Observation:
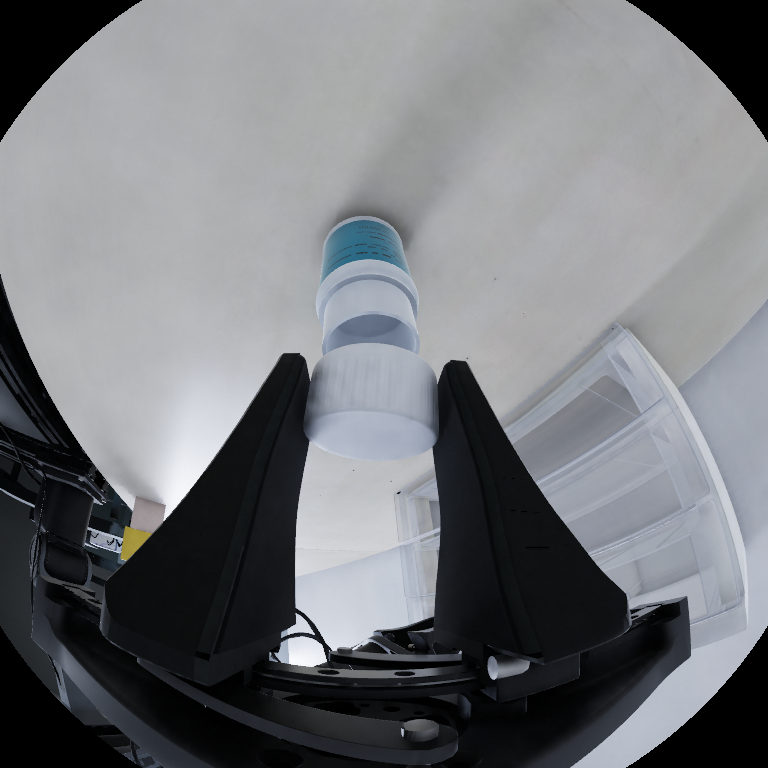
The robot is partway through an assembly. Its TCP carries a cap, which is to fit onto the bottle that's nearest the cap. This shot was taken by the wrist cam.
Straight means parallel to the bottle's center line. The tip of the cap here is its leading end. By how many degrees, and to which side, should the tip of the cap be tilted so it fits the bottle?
8° to the left

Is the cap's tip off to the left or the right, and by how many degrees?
The right, 8°

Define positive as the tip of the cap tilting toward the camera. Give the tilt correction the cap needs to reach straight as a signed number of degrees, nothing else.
-6

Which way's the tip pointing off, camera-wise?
Toward the camera.

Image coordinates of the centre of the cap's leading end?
(374, 382)

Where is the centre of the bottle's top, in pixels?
(371, 349)

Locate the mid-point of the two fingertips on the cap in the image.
(373, 385)

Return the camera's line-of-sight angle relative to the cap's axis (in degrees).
57

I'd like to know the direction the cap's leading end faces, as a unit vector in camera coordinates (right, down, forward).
[0.04, -0.84, 0.54]

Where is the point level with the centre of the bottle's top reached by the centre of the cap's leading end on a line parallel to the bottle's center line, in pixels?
(371, 350)

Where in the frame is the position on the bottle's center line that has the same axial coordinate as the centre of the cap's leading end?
(374, 381)

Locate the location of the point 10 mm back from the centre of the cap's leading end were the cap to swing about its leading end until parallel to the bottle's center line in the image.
(377, 411)
